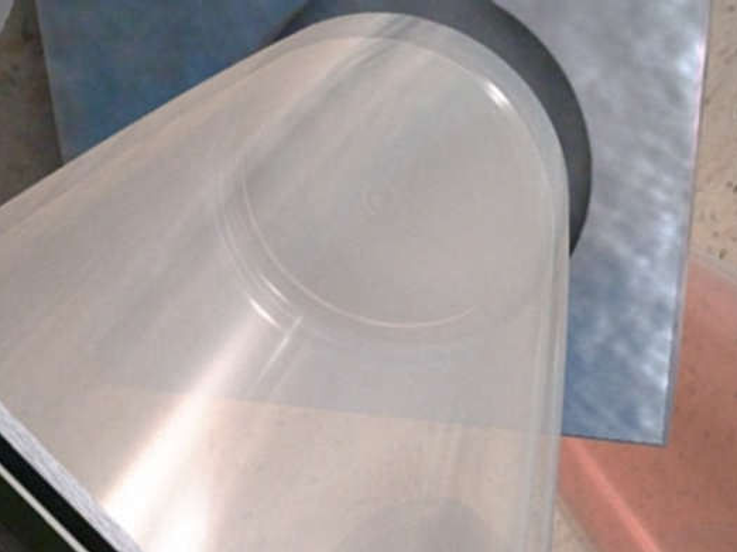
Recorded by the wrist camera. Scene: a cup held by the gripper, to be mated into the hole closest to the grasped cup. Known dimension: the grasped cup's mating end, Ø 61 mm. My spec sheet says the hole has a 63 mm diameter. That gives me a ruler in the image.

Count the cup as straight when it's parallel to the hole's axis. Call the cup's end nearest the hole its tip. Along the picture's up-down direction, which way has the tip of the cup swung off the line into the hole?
Upward
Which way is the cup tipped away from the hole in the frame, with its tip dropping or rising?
rising
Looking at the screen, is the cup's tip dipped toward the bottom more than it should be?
No
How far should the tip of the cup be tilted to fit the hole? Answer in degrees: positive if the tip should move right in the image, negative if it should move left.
+1.6°
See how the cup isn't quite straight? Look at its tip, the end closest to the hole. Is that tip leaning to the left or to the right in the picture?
Left
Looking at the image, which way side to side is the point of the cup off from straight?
Left
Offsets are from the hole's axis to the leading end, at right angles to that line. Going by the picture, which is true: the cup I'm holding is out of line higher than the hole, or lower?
lower
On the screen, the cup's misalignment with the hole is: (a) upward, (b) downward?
(b) downward
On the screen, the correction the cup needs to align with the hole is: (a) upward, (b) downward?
(a) upward
